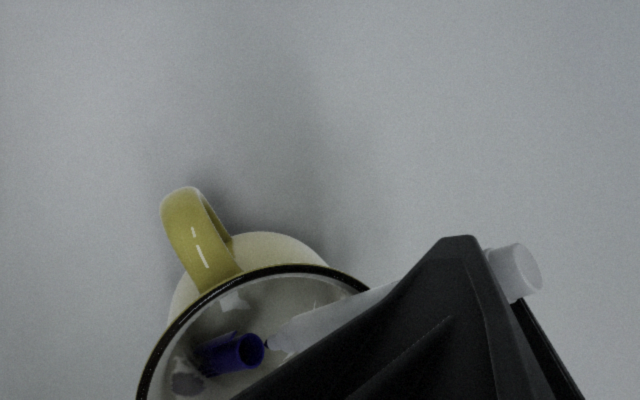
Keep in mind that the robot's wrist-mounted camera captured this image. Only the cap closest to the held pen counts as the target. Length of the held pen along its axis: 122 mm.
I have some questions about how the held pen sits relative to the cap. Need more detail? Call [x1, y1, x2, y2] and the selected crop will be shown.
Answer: [210, 290, 320, 400]
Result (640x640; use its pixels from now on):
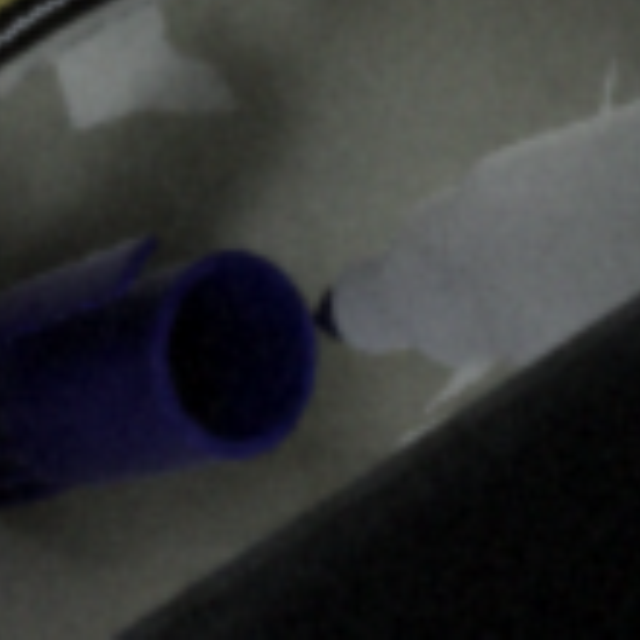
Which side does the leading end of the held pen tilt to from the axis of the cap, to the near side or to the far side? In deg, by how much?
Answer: far side, 4.6°
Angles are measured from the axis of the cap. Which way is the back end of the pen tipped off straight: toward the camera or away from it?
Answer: The back end is tipped toward the camera.
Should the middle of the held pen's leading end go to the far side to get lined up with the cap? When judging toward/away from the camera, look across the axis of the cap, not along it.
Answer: no
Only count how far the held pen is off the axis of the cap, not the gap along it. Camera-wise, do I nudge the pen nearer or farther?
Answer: nearer
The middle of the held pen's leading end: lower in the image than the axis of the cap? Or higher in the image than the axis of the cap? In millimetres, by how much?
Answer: higher, 0.8 mm
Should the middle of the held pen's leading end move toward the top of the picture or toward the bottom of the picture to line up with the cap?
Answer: down
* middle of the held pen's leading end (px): (320, 318)
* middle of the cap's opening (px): (238, 351)
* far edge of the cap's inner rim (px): (305, 333)
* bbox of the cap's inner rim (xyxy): [167, 264, 307, 442]
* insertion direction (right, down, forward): [-0.69, 0.41, 0.60]
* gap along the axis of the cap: 5.5 mm
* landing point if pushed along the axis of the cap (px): (280, 329)
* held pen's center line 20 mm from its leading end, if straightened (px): (480, 274)
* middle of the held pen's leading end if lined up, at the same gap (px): (279, 340)
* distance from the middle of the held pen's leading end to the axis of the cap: 4.4 mm
